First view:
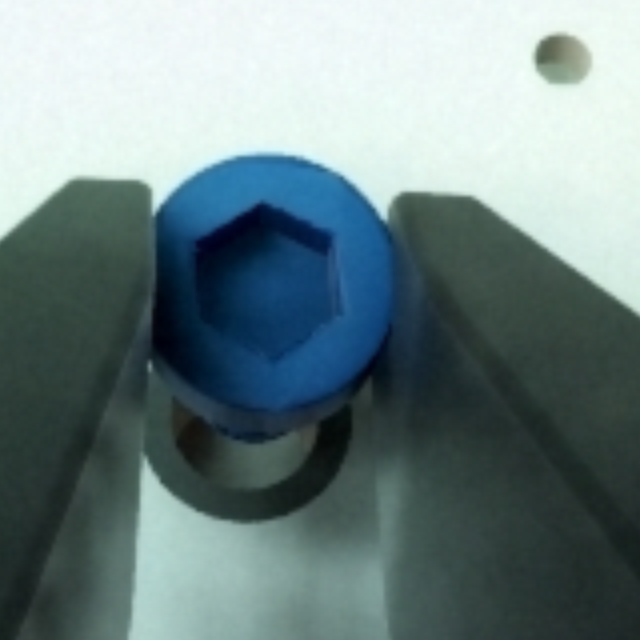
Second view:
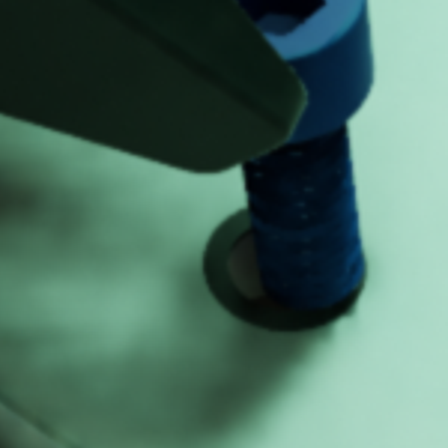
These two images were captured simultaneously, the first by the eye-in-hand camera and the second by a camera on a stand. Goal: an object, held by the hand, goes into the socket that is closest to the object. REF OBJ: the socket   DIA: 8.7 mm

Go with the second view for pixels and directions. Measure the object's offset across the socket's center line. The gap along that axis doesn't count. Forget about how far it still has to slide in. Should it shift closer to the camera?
No
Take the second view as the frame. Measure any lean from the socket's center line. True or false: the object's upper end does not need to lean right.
false
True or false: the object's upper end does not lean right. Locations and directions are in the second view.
true
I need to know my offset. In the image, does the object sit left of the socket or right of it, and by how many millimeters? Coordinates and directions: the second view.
Right of it, 2.2 mm
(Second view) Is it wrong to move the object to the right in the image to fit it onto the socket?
Yes
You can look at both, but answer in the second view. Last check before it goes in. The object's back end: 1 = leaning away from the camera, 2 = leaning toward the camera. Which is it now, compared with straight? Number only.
1
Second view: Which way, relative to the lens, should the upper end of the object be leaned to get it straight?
Toward the lens
